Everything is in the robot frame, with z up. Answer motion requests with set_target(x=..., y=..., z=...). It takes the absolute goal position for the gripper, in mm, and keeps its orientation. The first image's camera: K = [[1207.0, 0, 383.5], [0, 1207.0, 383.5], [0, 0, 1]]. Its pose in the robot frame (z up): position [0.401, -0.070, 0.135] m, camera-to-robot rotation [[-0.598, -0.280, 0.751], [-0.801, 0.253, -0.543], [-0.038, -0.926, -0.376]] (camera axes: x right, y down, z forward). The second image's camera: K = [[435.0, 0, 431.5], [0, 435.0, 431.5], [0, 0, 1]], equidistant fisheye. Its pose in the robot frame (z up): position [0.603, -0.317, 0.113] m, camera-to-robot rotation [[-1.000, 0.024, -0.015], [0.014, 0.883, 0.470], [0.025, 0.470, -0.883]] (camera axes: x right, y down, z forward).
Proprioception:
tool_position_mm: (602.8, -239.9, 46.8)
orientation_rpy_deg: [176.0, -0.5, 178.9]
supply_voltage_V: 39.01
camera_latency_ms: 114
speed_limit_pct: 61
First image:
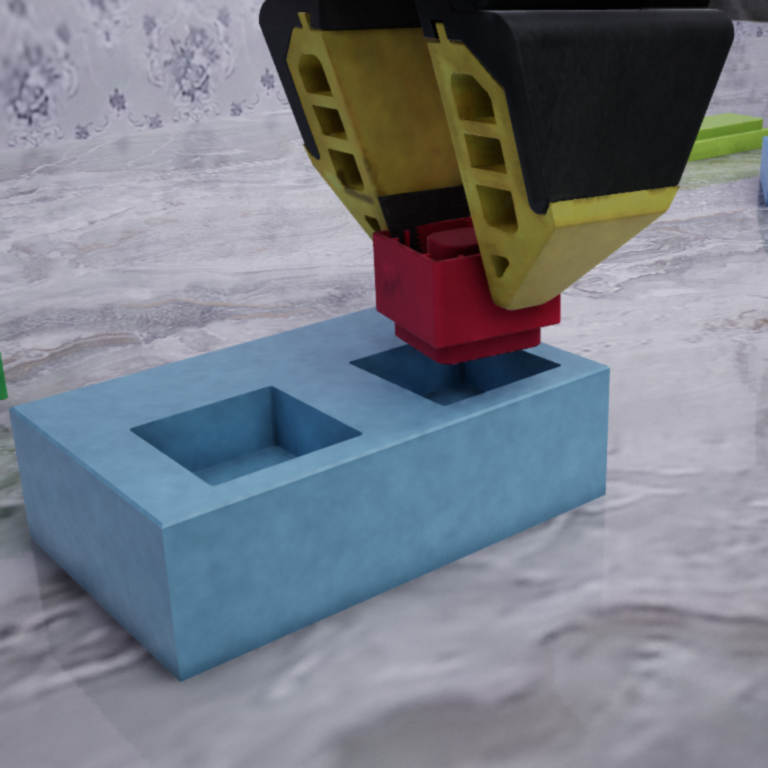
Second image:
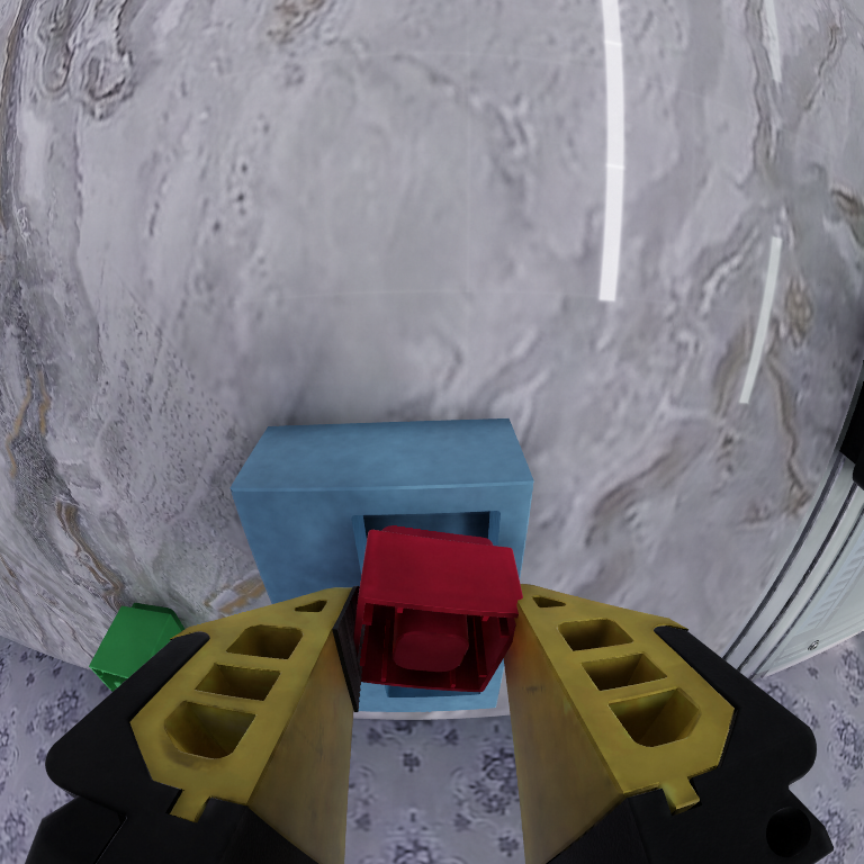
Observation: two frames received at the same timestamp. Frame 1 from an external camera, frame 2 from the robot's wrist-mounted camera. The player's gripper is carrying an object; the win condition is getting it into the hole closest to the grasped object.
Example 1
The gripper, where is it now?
(602.8, -239.9, 46.8)

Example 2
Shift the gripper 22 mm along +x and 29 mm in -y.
set_target(x=624.8, y=-268.9, z=46.8)

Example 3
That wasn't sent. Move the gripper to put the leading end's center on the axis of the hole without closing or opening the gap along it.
set_target(x=603.1, y=-236.1, z=46.8)

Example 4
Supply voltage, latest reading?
39.01 V
